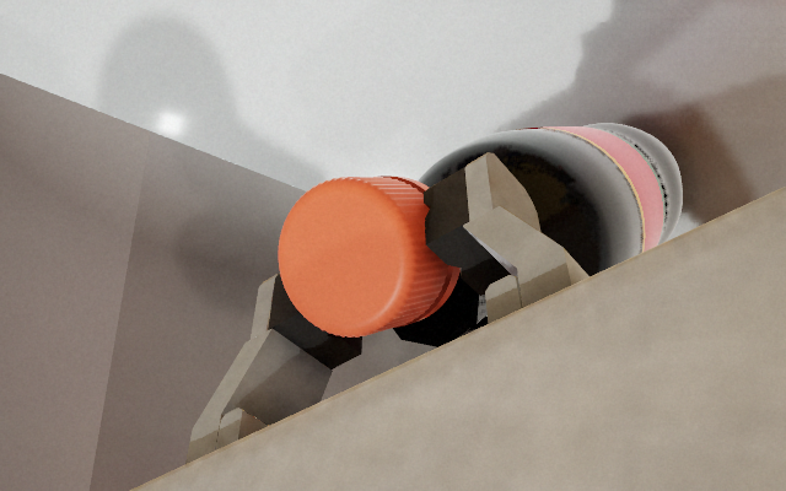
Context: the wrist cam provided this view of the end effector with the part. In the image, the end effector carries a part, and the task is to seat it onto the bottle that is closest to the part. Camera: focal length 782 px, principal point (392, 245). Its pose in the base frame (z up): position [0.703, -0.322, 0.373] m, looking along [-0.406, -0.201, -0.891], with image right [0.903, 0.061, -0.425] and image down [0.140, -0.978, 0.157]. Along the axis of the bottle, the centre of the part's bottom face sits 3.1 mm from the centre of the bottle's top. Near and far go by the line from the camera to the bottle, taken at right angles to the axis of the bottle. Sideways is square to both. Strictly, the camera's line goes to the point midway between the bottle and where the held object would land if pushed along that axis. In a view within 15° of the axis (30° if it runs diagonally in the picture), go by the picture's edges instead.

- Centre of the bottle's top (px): (425, 290)
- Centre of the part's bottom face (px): (394, 250)
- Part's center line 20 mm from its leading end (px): (343, 257)
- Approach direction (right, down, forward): [0.43, -0.16, 0.89]
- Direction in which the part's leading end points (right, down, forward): [0.46, -0.06, 0.89]
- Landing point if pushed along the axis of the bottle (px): (400, 248)
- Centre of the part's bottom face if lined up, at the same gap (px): (420, 293)
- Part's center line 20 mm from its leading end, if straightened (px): (347, 268)

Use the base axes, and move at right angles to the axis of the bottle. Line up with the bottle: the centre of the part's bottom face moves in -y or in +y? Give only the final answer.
-y

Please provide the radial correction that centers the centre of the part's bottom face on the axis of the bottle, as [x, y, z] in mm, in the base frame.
[6.4, -8.0, 0.0]

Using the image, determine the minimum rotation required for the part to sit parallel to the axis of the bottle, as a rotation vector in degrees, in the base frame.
[5, 3, 0]

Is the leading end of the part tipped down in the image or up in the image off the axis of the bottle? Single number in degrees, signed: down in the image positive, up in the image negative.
6

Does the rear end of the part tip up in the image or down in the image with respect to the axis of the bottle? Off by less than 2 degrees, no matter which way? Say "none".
Up

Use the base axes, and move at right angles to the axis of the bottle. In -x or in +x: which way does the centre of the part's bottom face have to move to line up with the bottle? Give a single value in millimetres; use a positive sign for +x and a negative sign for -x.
6

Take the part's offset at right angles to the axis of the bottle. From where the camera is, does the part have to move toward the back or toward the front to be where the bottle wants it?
front
